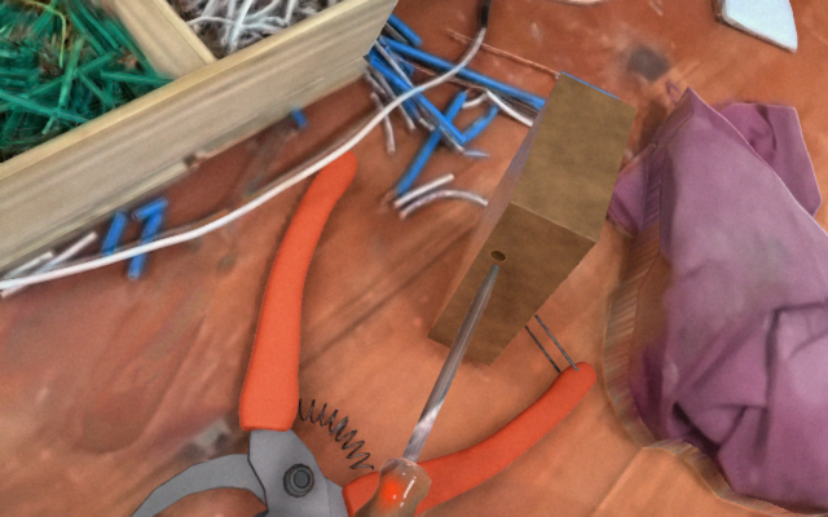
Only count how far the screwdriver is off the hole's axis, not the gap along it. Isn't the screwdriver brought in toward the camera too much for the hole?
Yes
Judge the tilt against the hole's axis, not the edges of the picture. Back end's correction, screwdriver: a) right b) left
a
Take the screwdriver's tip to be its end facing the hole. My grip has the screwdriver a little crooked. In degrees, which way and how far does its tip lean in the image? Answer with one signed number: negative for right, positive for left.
-2°
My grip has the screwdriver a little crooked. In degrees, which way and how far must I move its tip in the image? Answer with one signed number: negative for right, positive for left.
2°
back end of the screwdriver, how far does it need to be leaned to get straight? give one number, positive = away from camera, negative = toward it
-10°
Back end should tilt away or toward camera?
toward
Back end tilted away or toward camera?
away
